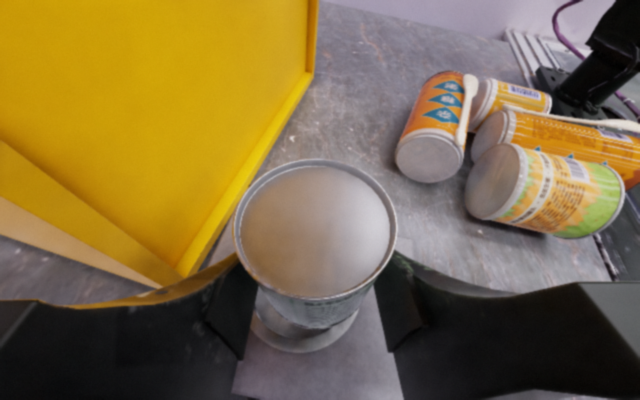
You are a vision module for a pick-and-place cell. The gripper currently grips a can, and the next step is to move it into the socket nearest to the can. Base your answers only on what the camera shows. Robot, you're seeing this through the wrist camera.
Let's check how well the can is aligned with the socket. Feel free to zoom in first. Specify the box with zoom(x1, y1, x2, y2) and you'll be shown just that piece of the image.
zoom(200, 200, 400, 400)
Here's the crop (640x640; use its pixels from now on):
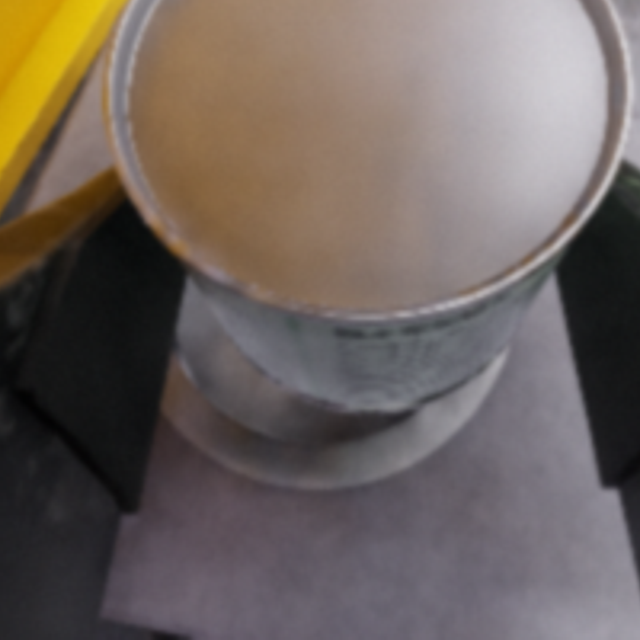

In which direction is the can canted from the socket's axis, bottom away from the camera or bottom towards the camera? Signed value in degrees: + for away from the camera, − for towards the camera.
-1.4

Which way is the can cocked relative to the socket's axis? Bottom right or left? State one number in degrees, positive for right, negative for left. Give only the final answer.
5.6

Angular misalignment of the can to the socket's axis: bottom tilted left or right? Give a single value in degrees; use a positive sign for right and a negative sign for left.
5.6

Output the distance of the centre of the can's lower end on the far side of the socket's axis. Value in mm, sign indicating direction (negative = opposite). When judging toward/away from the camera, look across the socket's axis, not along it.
2.3

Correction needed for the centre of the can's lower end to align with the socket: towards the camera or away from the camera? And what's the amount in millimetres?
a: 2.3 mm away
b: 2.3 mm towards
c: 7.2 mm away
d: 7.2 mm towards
b
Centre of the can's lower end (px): (372, 225)
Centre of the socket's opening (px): (326, 255)
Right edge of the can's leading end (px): (540, 253)
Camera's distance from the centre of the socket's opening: 17.3 cm
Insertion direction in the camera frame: [-0.10, 0.56, 0.82]
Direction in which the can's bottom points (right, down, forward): [-0.01, 0.60, 0.80]
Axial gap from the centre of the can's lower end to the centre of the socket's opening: 18.4 mm
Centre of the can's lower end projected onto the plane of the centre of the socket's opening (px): (365, 252)
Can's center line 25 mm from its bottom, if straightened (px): (384, 179)
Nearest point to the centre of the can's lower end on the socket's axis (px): (329, 228)
